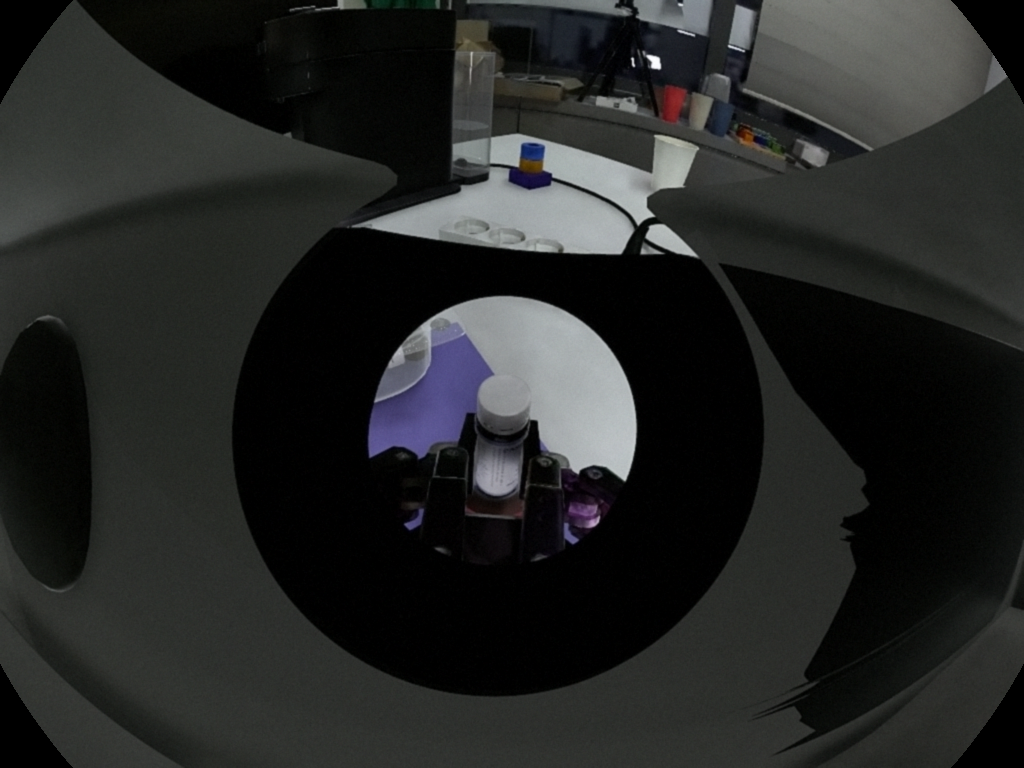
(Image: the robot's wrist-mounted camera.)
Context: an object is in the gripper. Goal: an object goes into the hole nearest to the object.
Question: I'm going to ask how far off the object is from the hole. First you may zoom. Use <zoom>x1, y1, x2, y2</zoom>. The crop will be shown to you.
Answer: <zoom>370, 350, 600, 580</zoom>
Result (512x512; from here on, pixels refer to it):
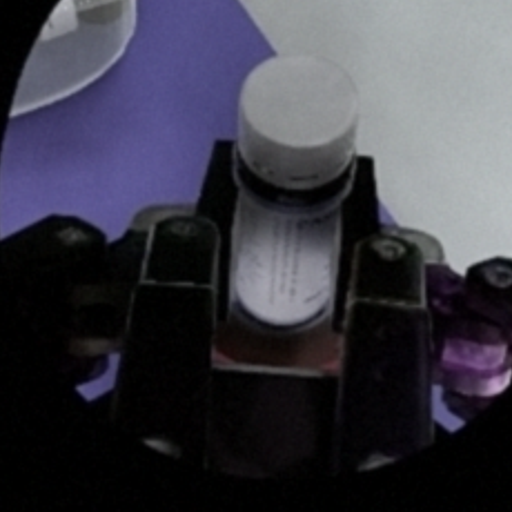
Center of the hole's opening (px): (283, 281)
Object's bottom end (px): (282, 287)
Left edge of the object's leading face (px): (235, 283)
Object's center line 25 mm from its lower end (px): (287, 239)
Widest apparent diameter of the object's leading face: 95 px
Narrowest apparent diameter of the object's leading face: 84 px
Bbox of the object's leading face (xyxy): [235, 246, 329, 330]
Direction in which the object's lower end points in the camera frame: [-0.07, 0.63, 0.77]
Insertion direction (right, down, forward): [-0.07, 0.68, 0.73]
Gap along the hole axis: 3 mm
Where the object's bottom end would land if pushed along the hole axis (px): (282, 292)
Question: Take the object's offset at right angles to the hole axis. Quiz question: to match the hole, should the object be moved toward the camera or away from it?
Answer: Away from it
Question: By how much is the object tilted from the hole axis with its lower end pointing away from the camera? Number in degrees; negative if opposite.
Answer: 4
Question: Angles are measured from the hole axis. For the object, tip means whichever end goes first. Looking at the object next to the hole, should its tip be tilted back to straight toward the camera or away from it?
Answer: Its tip should be tilted back toward the camera.
